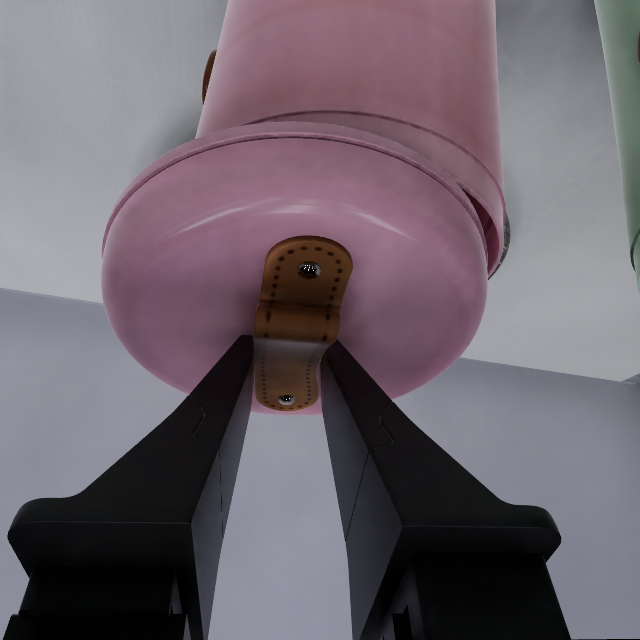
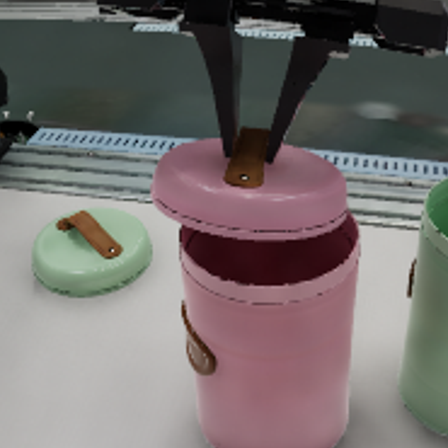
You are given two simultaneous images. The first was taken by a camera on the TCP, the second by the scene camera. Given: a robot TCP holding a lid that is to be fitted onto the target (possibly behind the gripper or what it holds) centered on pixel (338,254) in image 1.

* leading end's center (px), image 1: (297, 279)
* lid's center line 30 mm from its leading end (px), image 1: (295, 363)
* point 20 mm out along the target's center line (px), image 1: (333, 309)
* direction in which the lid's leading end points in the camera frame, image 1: [-0.01, -0.81, 0.58]
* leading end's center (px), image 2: (249, 199)
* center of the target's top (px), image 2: (269, 229)
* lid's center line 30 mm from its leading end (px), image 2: (254, 149)
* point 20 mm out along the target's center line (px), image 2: (269, 199)
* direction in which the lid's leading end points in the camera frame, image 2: [-0.16, 0.91, 0.37]
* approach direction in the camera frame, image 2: [-0.08, 0.81, 0.58]
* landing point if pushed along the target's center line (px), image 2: (249, 221)
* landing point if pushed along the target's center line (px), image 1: (302, 238)
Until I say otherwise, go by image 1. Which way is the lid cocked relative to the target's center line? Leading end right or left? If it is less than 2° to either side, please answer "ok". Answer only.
left
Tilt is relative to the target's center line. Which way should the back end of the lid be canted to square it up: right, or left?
It should be canted left.
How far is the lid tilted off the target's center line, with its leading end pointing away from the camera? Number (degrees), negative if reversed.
+12.7
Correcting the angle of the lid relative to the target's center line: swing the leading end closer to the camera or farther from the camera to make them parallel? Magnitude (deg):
closer, 12.7°
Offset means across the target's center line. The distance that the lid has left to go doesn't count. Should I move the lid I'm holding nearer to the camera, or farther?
I should move it farther.
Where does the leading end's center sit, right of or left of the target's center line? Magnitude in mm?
left, 12.2 mm
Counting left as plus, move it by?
-12.2 mm
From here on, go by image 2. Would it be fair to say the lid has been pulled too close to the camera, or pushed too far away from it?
pushed
